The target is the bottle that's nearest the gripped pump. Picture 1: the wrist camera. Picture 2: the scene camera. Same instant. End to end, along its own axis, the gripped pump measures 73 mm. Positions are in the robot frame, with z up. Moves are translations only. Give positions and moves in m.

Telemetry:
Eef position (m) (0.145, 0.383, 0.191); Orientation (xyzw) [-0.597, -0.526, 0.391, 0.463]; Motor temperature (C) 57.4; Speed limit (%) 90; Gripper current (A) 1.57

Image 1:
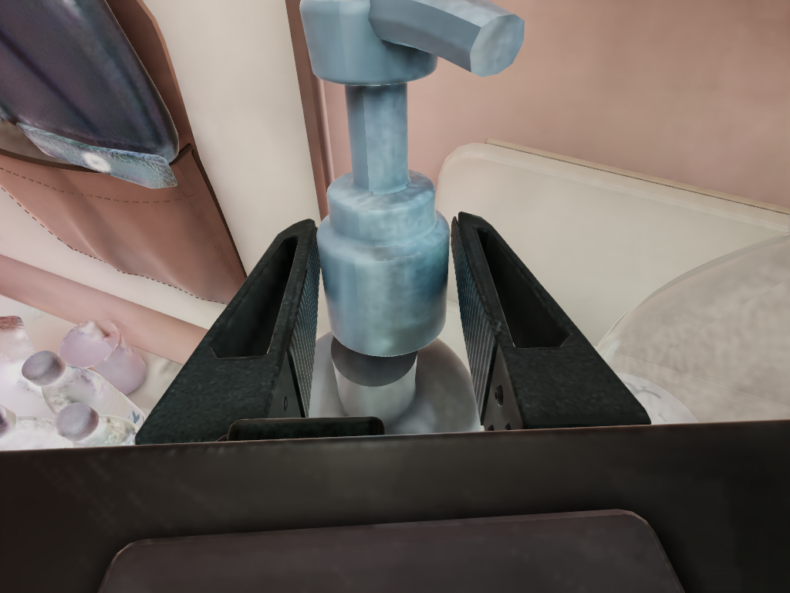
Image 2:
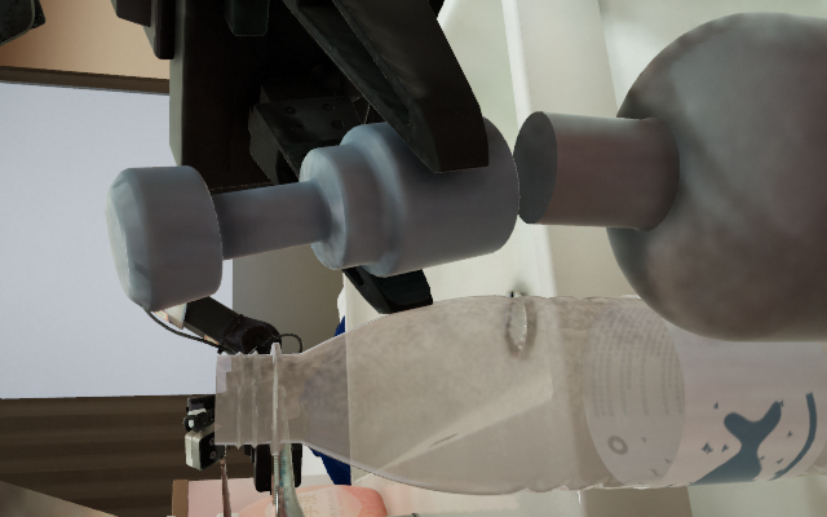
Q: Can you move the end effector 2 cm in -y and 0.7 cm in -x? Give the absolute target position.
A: (0.138, 0.363, 0.191)
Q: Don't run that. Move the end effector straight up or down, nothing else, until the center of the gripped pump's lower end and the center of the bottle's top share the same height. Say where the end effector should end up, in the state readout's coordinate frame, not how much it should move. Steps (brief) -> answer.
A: Now at (0.145, 0.383, 0.191)
Move by (0.000, 0.000, -0.012)
x: 0.145 + 0.000 = 0.145
y: 0.383 + 0.000 = 0.383
z: 0.191 - 0.012 = 0.179
Answer: (0.145, 0.383, 0.179)
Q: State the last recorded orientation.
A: [-0.597, -0.526, 0.391, 0.463]
